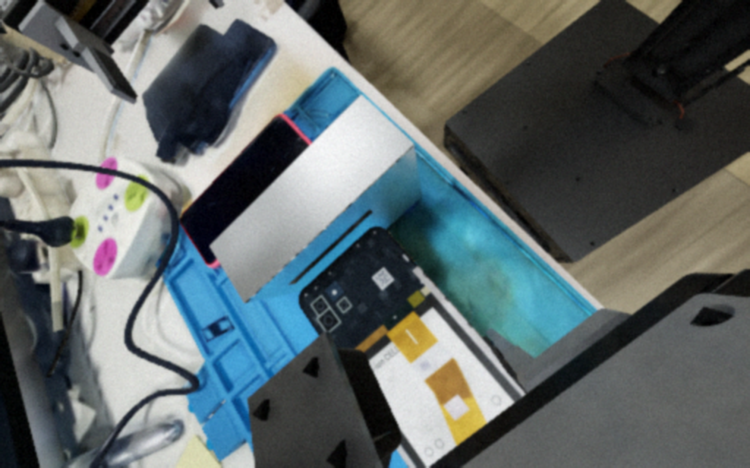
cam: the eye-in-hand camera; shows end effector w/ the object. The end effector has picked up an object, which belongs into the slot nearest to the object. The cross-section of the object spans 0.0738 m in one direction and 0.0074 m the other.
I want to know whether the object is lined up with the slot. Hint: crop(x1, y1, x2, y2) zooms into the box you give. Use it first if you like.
crop(200, 58, 610, 468)
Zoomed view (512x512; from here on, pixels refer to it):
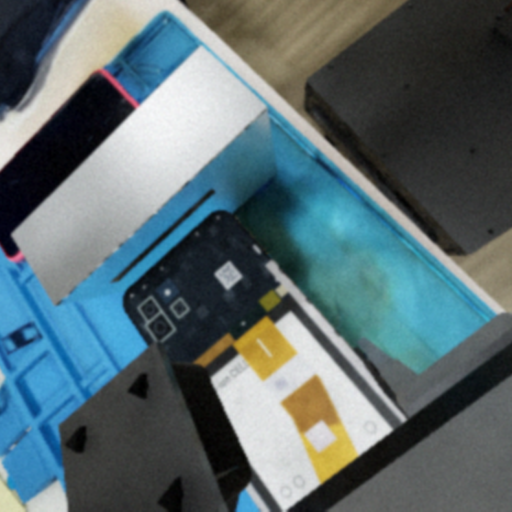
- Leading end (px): (170, 252)
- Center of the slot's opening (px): (162, 237)
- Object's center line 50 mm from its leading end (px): (233, 332)
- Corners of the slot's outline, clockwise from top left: (109, 283), (211, 188), (215, 191), (118, 281)
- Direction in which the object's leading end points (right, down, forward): [-0.63, -0.73, 0.25]
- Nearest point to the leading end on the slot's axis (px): (174, 252)
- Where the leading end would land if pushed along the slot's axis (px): (158, 236)
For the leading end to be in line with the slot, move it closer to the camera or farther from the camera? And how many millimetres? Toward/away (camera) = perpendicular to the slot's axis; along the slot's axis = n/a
Can't tell exactly from this view: probably between 3.0 mm closer and 11.0 mm farther. I'd look again from closer, or from another side.
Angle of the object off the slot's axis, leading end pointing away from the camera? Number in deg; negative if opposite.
0
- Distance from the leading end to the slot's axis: 5.2 mm
